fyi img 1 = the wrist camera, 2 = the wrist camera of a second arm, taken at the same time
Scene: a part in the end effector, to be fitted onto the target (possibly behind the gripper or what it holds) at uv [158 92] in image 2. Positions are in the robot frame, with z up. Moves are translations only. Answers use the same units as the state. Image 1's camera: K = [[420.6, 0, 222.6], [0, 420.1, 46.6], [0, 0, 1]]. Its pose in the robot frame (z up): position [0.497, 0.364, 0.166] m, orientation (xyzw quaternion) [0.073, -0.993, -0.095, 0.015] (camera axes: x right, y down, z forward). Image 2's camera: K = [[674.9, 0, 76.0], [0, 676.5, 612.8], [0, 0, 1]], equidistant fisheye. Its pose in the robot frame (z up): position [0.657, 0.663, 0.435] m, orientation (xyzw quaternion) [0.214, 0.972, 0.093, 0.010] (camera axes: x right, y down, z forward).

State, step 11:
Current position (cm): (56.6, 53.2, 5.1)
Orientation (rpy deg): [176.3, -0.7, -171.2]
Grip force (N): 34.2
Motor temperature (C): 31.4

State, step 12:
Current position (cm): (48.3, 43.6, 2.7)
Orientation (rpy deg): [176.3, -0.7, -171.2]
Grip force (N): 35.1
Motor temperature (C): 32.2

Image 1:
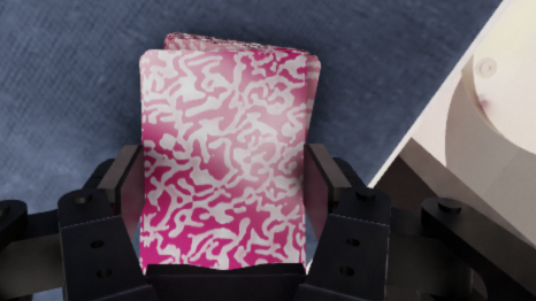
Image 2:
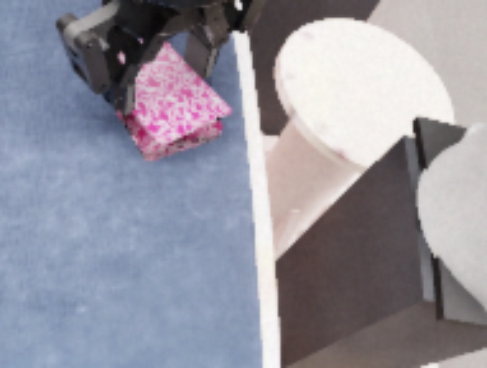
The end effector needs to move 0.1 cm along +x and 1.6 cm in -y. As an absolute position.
(48.4, 42.0, 2.7)
